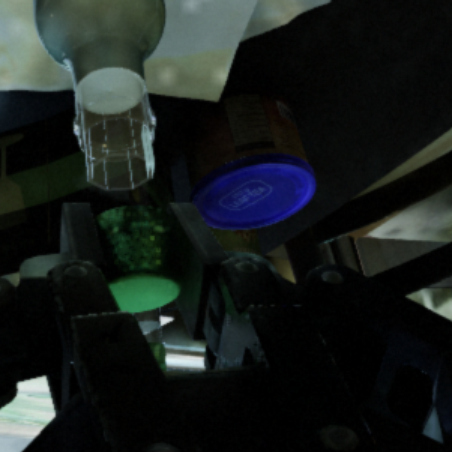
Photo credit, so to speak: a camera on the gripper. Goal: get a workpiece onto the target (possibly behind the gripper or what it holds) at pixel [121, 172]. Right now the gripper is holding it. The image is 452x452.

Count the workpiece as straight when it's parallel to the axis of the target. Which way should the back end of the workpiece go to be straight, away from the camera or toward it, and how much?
Away from the camera, 1.9 degrees.

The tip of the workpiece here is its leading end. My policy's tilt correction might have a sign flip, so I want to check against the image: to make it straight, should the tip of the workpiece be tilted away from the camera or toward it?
The tip should be tilted toward the camera.

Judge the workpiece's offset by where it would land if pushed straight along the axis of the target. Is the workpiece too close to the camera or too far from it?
Too close

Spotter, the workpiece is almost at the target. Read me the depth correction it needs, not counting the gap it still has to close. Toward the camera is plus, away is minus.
-3.0 mm
